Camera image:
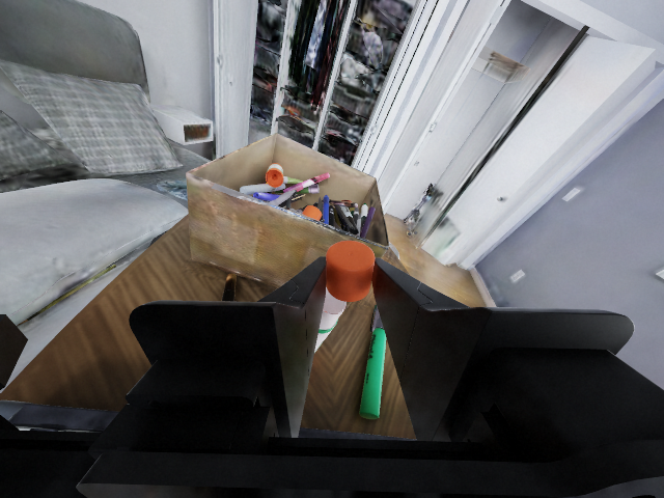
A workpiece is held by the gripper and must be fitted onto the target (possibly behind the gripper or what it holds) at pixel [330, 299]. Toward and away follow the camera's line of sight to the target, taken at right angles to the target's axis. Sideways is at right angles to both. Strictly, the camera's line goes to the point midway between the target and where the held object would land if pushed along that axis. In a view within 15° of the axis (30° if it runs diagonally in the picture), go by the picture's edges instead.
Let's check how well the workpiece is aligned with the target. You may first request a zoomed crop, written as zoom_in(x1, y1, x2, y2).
zoom_in(260, 220, 410, 370)
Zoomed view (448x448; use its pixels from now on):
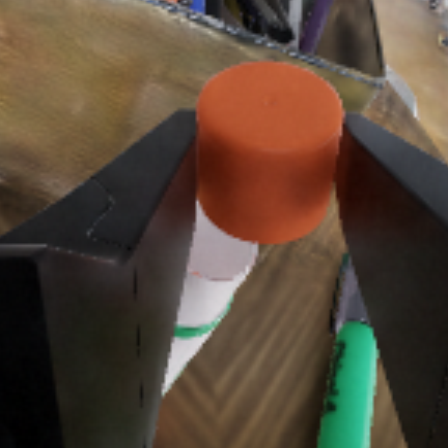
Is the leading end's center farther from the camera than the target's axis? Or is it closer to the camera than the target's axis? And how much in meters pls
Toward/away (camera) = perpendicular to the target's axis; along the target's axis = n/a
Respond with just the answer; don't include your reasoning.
closer, 0.006 m
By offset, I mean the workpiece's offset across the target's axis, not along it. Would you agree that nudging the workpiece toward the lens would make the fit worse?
Yes
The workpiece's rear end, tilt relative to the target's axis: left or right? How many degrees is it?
left, 19°
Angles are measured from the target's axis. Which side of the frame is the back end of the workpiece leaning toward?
Left
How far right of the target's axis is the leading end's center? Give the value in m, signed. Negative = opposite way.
0.004
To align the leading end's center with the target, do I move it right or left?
left
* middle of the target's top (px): (211, 236)
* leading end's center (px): (262, 191)
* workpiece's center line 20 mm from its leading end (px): (269, 114)
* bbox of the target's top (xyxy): [164, 196, 257, 282]
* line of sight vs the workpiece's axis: 42°
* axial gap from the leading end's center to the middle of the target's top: 0.027 m
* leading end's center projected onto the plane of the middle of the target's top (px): (215, 263)
